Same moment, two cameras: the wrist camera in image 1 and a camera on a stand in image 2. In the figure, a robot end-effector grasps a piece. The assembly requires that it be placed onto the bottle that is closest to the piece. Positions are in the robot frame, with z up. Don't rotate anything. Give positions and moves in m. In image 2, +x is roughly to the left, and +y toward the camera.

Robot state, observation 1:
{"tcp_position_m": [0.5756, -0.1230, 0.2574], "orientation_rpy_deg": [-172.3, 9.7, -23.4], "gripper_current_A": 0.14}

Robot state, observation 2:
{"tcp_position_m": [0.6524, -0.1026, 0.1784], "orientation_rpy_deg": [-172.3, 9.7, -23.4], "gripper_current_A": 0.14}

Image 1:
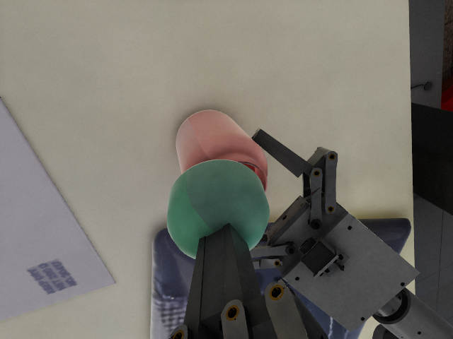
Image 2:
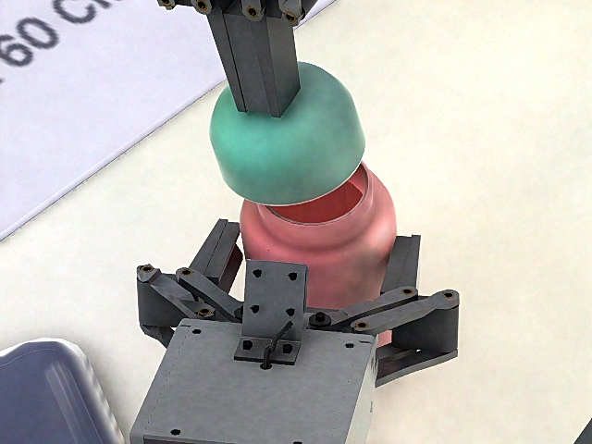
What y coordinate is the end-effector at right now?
-0.1026 m
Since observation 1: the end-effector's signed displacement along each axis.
[0.0768, 0.0204, -0.0790]
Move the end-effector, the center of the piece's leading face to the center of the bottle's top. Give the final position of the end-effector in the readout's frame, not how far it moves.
[0.6427, -0.0889, 0.1722]
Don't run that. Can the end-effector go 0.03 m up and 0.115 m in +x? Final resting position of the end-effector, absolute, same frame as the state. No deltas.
[0.7674, -0.1026, 0.2084]
